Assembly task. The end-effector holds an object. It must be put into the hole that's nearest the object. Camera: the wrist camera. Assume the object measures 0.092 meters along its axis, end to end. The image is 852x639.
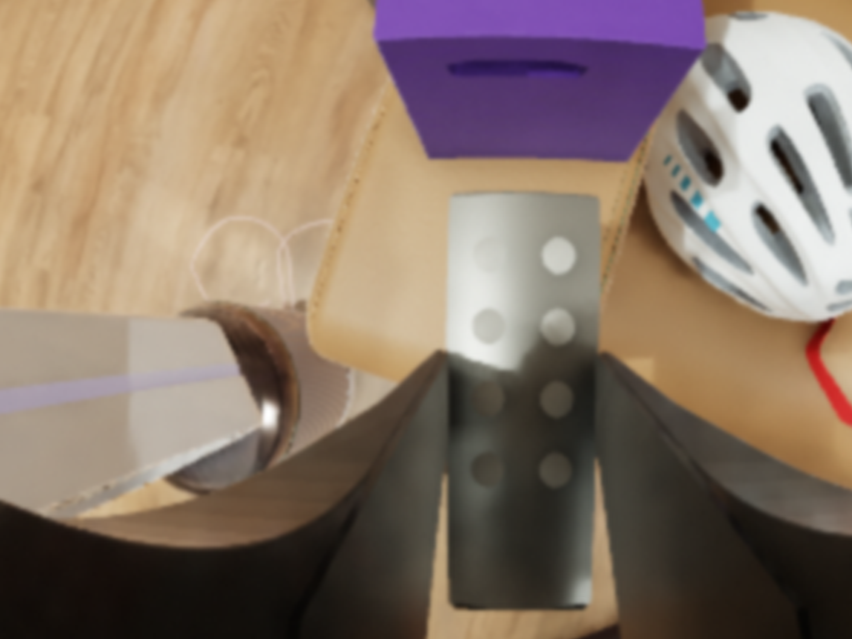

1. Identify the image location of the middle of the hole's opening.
(517, 68)
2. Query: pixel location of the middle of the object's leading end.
(524, 195)
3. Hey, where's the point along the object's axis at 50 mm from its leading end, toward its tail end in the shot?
(521, 426)
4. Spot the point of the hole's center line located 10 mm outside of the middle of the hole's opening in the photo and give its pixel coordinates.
(516, 105)
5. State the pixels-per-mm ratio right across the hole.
4.3
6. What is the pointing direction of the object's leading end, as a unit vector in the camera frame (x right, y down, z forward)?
[0.01, -1.00, -0.07]
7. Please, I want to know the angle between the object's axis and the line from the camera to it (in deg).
75°
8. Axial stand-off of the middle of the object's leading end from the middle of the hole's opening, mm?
33.1 mm
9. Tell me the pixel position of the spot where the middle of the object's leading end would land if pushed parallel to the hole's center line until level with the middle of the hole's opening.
(526, 59)
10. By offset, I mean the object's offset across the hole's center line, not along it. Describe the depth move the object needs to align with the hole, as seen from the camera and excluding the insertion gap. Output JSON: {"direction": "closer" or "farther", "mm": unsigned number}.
{"direction": "farther", "mm": 4.8}
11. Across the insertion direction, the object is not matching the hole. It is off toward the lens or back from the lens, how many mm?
Toward the lens, 4.8 mm.
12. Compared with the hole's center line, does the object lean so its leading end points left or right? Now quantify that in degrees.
0°
